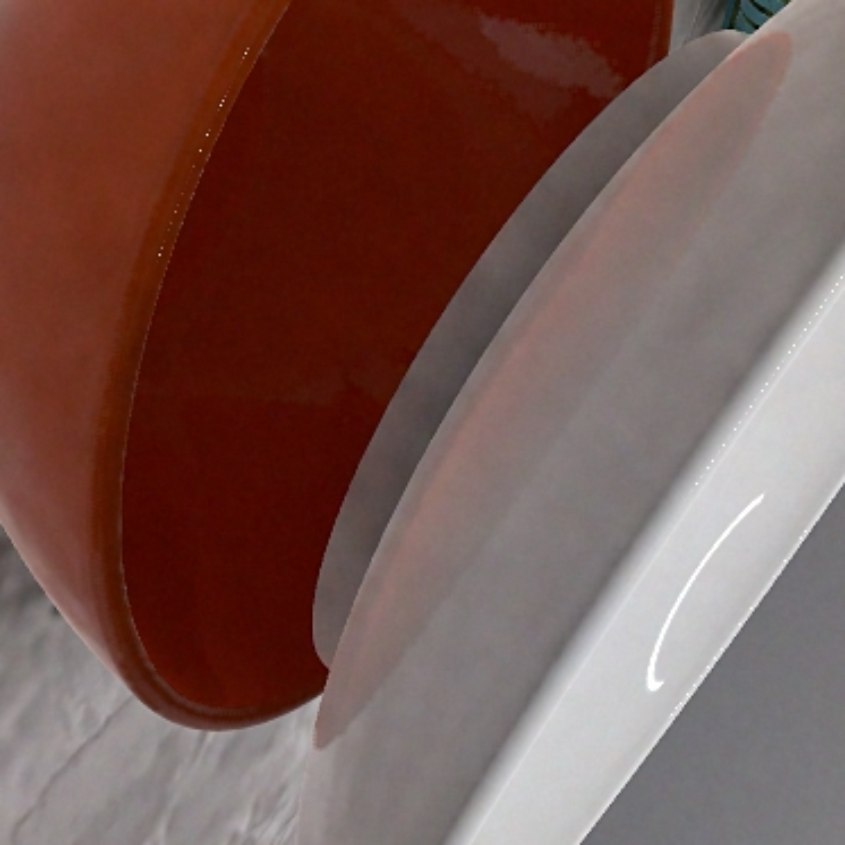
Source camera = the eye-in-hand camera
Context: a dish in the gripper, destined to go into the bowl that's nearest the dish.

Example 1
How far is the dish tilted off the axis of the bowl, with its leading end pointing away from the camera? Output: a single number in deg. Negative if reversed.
-2

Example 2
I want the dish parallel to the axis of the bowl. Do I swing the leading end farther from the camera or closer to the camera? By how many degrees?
Farther, 2 degrees

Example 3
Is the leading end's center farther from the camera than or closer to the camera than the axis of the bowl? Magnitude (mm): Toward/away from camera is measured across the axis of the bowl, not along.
Farther, 7.8 mm

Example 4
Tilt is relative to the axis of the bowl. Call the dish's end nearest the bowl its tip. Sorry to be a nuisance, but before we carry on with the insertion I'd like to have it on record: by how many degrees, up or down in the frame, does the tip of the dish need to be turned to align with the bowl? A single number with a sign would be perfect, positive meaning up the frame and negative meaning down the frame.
-8°

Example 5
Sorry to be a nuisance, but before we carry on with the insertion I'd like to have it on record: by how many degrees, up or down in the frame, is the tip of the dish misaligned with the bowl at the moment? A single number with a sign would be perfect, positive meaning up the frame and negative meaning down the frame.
+8°
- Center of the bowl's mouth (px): [445, 298]
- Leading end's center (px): [551, 376]
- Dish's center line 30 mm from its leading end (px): [761, 517]
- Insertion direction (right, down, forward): [-0.85, -0.44, 0.29]
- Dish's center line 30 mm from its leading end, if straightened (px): [780, 483]
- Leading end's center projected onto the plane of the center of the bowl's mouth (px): [457, 332]
